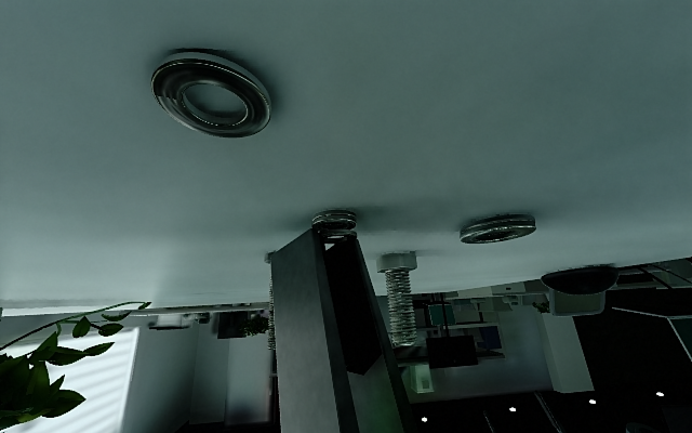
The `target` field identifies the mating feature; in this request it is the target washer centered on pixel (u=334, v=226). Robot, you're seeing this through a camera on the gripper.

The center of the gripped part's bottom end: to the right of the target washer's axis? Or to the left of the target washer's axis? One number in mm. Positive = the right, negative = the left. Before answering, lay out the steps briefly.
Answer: Leading end at (335, 235), target washer at (334, 226)
Gap along the axis ≈ 2.1 mm
Pushed straight on, it lands at (335, 230)
Its miss has a component of 1.2 px to the right
Scale that way ≈ 2.23 px/mm
Offset = 1.2 / 2.23 = 0.5 mm
=> 0.5
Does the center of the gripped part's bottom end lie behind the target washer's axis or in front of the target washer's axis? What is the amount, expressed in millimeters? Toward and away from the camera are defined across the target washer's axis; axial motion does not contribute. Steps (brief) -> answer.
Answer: Leading end at (335, 235), target washer at (334, 226)
Gap along the axis ≈ 2.1 mm
Pushed straight on, it lands at (335, 230)
Its miss has a component of 3.9 px away from the viewer
Scale that way ≈ 0.62 px/mm
Offset = 3.9 / 0.62 = 6.3 mm
=> 6.3 mm behind
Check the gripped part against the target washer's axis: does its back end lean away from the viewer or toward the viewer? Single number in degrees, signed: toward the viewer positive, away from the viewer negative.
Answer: 0
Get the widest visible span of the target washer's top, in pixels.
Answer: 45
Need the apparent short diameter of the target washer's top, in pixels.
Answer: 13
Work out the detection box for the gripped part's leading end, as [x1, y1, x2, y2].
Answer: [314, 228, 356, 240]
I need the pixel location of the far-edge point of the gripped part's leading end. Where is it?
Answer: (335, 240)
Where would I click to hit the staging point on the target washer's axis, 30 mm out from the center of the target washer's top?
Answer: (337, 298)
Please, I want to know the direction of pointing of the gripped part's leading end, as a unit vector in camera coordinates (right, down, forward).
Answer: [-0.06, -0.94, 0.32]
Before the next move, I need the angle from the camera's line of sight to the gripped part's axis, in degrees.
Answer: 75
